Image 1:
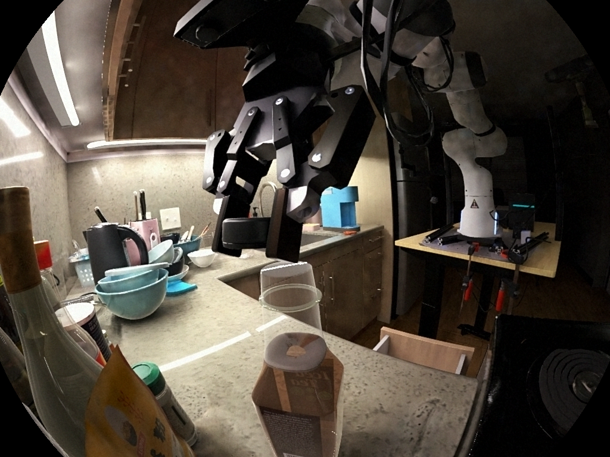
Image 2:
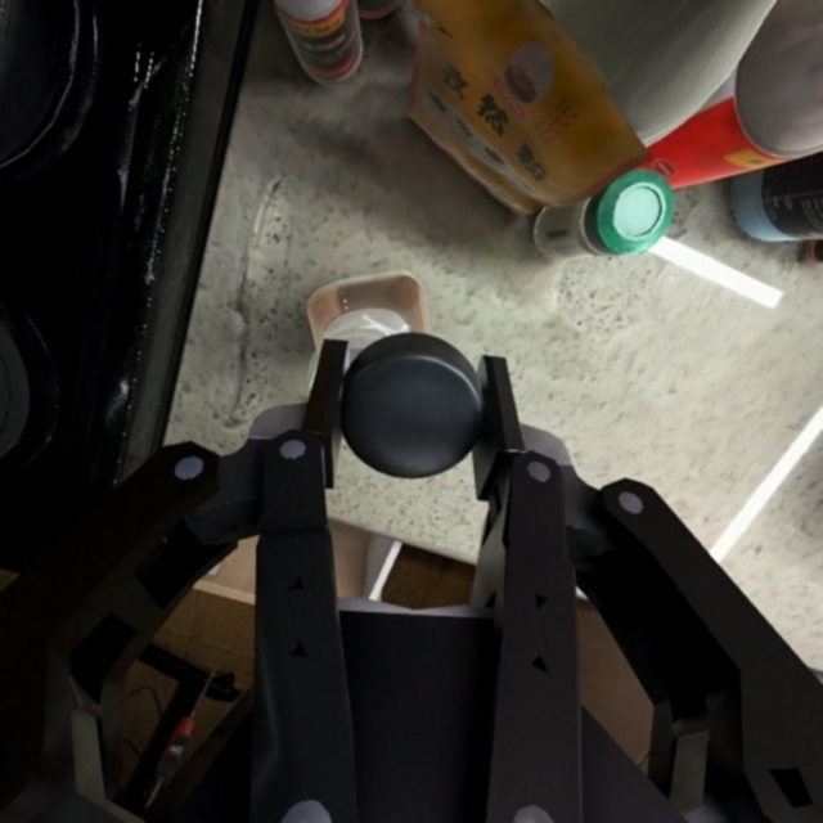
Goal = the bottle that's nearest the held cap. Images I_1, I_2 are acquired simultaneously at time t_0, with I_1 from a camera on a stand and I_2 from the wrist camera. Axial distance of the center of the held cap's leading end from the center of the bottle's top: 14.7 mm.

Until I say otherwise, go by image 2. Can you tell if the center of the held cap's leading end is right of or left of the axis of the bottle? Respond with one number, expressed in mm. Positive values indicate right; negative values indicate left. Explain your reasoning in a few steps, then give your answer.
Leading end at (410, 396), bottle at (357, 394)
Gap along the axis ≈ 14.7 mm
Pushed straight on, it lands at (409, 382)
Its miss has a component of 50.6 px right
Scale that way ≈ 3.05 px/mm
Offset = 50.6 / 3.05 = 16.6 mm
So: 16.6
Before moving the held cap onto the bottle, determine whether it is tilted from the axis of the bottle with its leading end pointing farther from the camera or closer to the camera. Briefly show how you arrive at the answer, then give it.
If it were straight, the held cap would be seen about 18° from end-on
It's seen about 24° from end-on
Its rear end leans 24 - 18 = 6° farther from the camera, so its leading end points closer to the camera
So: Closer
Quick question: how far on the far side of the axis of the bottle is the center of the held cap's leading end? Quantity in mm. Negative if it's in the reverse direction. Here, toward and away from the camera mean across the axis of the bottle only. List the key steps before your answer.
Image 2: leading end at (410, 396), bottle at (357, 394)
Image 1: leading end at (255, 244), bottle at (286, 267)
Let g be the gap along the axis, d the offset away from image 2's camera, and s the offset to the right in image 2
s ≈ 16.6 mm
In image 2 it looks -3.9 mm out along the axis: 0.32 g + 0.93 d - 0.18 s = -3.9
In image 1 it looks 15.5 mm out along the axis: 0.95 g + 0.24 d + 0.18 s = 15.5
Solving: g = 14.7 mm, d = -6.0 mm
So: -6.0
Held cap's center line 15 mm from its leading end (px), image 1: (254, 219)
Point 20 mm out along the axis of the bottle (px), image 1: (282, 234)
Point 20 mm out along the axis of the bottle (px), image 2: (350, 416)
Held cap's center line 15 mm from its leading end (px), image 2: (411, 419)
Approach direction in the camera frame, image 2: [-0.03, -0.34, 0.94]
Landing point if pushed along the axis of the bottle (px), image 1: (258, 267)
